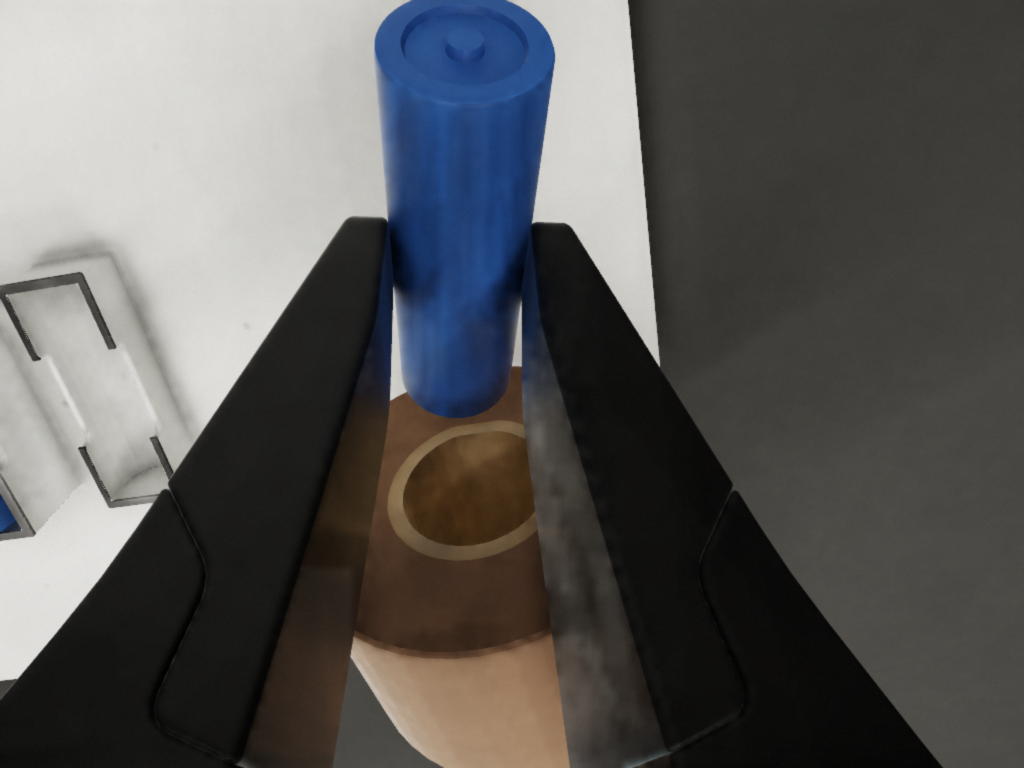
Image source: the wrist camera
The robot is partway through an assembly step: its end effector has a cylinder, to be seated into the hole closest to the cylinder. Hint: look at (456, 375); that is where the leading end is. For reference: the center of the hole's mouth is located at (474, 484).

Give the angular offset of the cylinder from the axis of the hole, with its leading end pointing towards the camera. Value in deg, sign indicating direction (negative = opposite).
-21
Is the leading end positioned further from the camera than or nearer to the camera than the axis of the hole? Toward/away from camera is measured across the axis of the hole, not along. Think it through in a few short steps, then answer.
Leading end at (456, 375), hole at (474, 484)
Gap along the axis ≈ 12.5 mm
Pushed straight in, it lands at (476, 438)
Its miss has a component of 43.0 px further from the camera
Scale that way ≈ 4.89 px/mm
Offset = 43.0 / 4.89 = 8.8 mm
Final answer: further
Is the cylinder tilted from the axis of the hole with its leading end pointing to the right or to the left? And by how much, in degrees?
left, 10 degrees
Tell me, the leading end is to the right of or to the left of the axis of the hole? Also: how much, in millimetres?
right, 2.2 mm
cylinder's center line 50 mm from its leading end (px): (466, 48)
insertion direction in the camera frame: [0.19, 0.74, 0.64]
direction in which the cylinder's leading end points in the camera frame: [-0.08, 0.52, 0.85]
